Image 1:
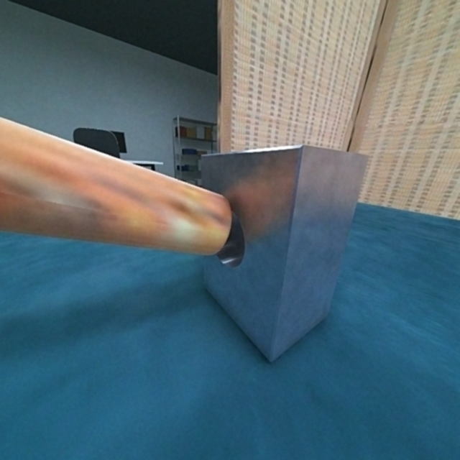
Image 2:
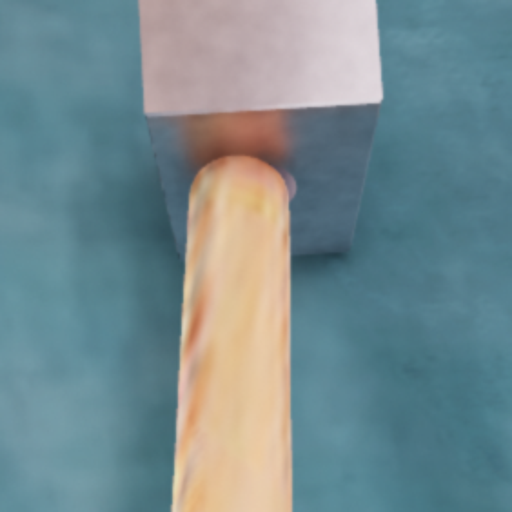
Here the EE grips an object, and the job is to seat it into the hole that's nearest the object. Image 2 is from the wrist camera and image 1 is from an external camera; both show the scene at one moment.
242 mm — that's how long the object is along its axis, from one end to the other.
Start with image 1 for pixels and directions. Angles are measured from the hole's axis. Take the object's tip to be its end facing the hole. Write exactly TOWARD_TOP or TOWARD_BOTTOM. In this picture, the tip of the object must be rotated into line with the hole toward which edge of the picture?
TOWARD_TOP
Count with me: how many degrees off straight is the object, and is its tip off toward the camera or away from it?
5.1 degrees, away from the camera.
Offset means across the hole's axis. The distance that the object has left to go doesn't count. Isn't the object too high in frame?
Yes
